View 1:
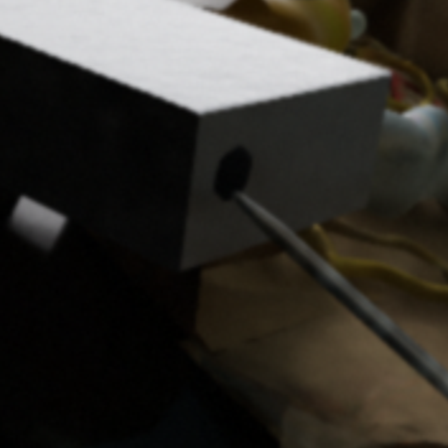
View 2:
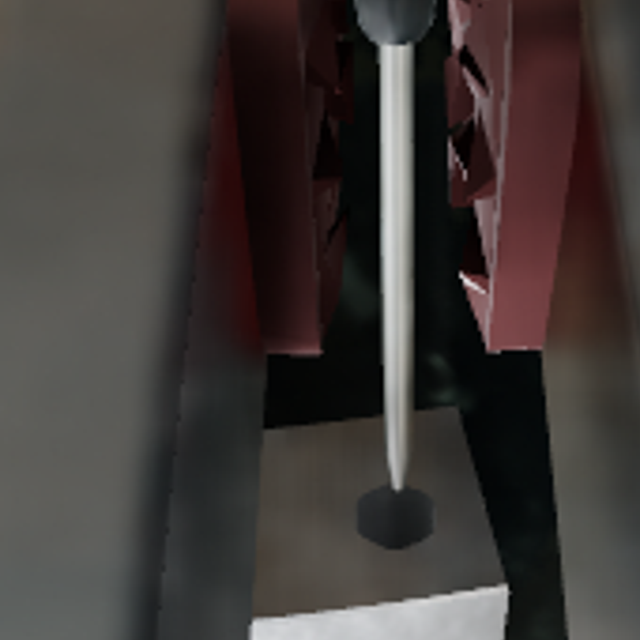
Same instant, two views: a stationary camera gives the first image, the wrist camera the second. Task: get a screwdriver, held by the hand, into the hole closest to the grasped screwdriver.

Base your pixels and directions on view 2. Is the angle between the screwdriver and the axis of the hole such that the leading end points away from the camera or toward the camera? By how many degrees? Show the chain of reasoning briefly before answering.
If it were straight, the screwdriver would be seen about 35° from end-on
It's seen about 52° from end-on
Its rear end leans 52 - 35 = 17° away from the camera, so its leading end points toward the camera
=> Toward, 17°
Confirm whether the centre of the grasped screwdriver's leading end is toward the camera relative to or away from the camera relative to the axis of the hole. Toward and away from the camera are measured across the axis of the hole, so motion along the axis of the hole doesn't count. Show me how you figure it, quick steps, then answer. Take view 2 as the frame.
View 2: leading end at (399, 486), hole at (395, 515)
View 1: leading end at (235, 194), hole at (233, 173)
Let g be the gap along the axis, d the offset away from view 2's camera, and s the offset to the right in view 2
s ≈ 0.2 mm
In view 2 it looks 2.0 mm out along the axis: 0.56 g + 0.83 d = 2.0
In view 1 it looks 0.9 mm out along the axis: 0.81 g + 0.14 d - 0.56 s = 0.9
Solving: g = 0.9 mm, d = 1.8 mm
=> Away
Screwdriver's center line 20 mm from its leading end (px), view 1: (386, 329)
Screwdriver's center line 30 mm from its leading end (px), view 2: (394, 67)
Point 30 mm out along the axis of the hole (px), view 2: (396, 186)
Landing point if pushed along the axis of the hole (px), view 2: (399, 495)
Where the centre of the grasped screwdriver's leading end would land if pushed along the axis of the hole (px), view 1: (227, 191)
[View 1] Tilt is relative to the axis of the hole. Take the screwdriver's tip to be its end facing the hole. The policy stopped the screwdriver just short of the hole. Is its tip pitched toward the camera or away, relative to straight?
Its tip is pitched toward the camera.
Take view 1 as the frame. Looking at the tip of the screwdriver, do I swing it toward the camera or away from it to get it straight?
Away
